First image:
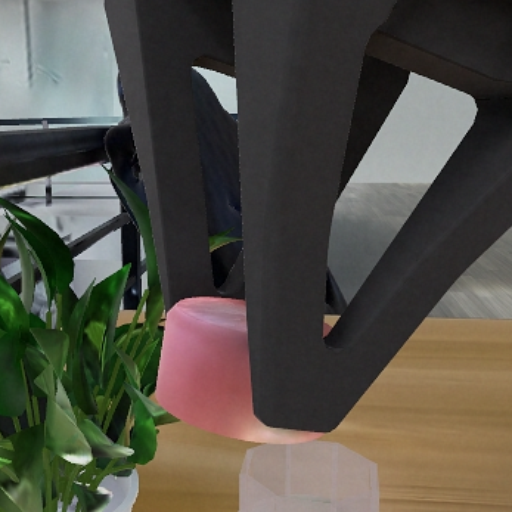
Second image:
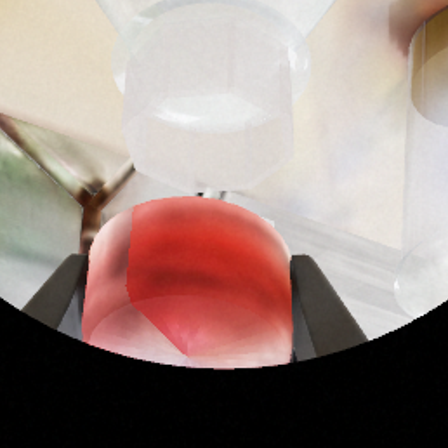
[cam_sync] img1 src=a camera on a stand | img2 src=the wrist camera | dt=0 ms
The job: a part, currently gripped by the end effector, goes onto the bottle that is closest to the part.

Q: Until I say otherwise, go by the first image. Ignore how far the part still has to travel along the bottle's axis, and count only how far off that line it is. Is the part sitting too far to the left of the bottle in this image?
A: Yes
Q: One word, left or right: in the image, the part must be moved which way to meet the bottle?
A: right
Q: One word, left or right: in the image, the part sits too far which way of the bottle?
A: left
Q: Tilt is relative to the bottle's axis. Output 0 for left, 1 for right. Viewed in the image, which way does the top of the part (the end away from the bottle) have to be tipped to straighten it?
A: 0
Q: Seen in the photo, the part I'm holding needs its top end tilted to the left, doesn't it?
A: Yes
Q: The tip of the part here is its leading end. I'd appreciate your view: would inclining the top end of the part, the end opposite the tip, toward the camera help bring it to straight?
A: Yes
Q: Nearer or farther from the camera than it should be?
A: nearer
